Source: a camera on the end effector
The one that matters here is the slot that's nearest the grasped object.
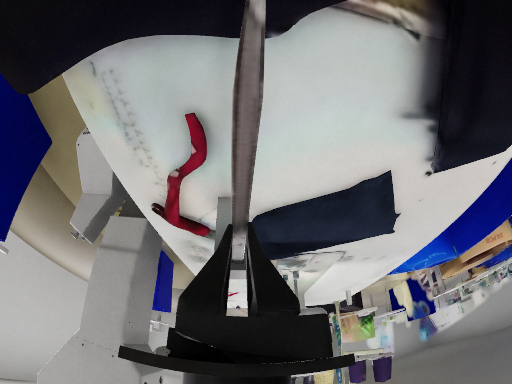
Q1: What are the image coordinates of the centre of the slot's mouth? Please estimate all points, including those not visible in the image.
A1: [237, 261]

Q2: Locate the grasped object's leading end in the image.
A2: [238, 259]

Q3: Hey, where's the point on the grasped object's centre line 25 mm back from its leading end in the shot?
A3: [238, 250]

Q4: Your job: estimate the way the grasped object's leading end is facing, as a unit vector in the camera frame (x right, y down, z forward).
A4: [-0.09, 0.59, 0.80]

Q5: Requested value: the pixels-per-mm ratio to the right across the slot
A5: 1.0

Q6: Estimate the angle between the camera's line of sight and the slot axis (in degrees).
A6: 20

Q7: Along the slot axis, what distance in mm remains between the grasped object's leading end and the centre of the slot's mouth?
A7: Unclear from this far: roughly 0 to 7 mm. A closer look would help.

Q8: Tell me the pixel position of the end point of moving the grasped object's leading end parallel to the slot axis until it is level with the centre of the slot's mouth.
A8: [238, 259]

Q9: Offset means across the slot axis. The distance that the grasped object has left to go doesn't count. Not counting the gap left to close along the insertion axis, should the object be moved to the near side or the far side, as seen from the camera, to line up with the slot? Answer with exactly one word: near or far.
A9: near

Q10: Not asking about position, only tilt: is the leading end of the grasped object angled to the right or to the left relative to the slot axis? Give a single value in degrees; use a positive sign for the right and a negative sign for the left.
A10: -1

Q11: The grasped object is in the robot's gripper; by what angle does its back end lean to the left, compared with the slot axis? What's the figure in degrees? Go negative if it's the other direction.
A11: -1

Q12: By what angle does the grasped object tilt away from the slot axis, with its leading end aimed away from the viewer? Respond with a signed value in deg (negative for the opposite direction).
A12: 1
